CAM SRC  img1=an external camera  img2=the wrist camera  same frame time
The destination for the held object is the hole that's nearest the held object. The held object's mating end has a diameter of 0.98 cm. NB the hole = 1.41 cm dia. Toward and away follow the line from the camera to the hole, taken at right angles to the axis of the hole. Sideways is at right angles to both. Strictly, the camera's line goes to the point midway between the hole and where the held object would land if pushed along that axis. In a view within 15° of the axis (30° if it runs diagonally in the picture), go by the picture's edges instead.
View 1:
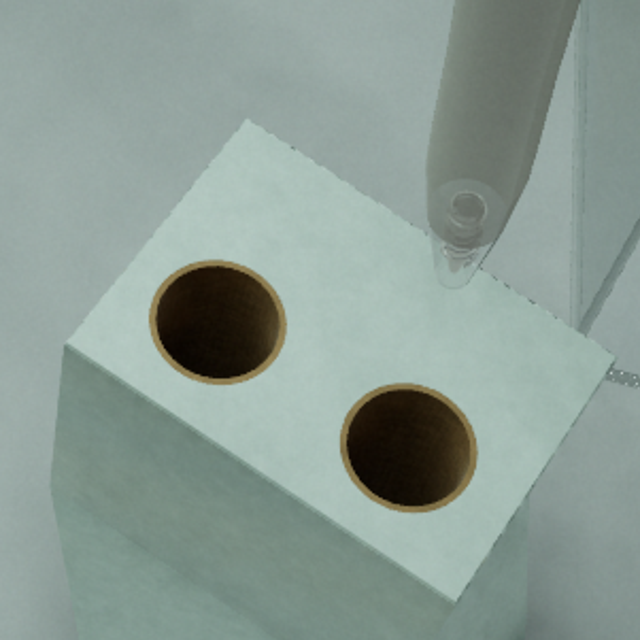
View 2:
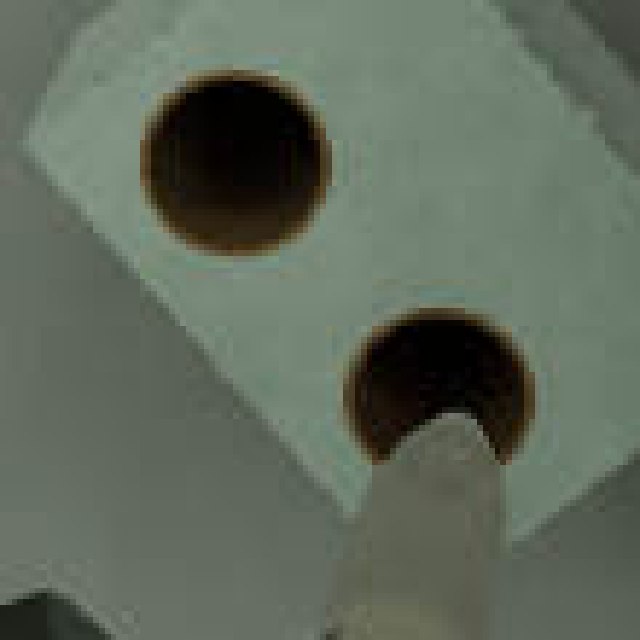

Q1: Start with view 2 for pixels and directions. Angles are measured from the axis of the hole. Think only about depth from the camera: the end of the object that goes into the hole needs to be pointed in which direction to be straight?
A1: Toward the camera

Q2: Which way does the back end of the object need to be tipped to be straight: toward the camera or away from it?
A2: The back end needs to be tipped away from the camera.

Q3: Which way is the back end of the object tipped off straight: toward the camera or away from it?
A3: The back end is tipped toward the camera.

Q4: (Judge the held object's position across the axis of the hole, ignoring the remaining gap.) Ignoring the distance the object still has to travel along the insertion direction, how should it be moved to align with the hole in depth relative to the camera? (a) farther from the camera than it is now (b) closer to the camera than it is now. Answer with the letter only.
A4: a

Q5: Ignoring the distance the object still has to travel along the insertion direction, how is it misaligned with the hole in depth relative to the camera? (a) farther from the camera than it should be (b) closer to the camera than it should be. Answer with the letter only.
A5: b

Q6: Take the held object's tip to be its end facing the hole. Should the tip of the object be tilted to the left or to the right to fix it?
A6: The tip should be tilted to the left.

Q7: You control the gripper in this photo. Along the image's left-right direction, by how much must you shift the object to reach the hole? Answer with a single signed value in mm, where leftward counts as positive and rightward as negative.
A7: +1 mm

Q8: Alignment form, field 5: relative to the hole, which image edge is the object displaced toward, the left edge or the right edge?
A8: Right edge

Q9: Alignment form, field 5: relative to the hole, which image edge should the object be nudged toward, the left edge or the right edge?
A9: Left edge
